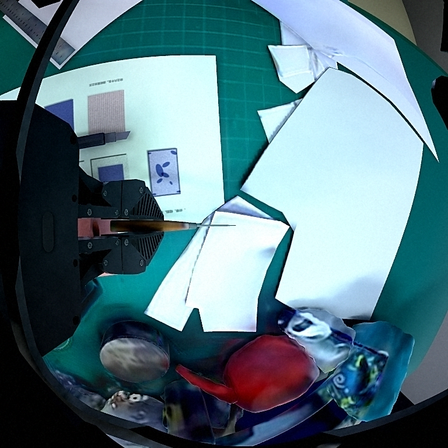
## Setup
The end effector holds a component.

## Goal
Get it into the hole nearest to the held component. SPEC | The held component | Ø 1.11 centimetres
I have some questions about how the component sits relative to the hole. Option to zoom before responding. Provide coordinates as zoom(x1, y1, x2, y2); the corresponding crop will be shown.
zoom(80, 190, 180, 290)
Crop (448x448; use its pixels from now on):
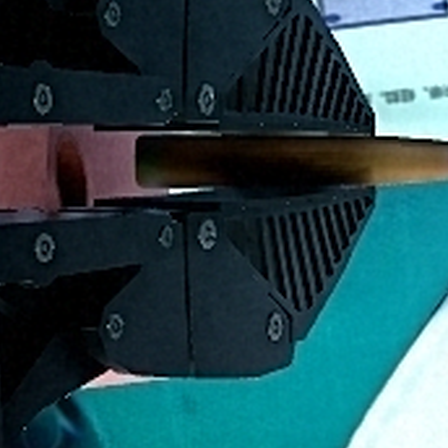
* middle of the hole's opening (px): [72, 181]
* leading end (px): [135, 161]
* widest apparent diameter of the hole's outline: 86 px
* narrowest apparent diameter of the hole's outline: 27 px
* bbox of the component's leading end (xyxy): [133, 135, 136, 188]
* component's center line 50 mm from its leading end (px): [366, 160]
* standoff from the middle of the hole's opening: 9 mm
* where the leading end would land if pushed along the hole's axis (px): [94, 167]

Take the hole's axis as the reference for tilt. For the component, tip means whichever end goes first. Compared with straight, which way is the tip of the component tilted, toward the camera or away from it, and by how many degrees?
Toward the camera, 13°

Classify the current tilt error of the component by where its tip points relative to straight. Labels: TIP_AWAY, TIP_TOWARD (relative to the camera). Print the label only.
TIP_TOWARD

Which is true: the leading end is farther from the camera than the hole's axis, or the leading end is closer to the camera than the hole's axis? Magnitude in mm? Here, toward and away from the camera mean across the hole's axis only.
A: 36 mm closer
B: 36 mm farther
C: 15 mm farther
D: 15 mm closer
C

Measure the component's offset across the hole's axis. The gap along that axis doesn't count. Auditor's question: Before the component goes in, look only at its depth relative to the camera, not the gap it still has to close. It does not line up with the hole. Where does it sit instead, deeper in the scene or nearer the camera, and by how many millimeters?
Deeper in the scene, 15 mm

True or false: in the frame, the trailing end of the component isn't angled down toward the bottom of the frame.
False

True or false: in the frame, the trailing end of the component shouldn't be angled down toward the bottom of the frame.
True
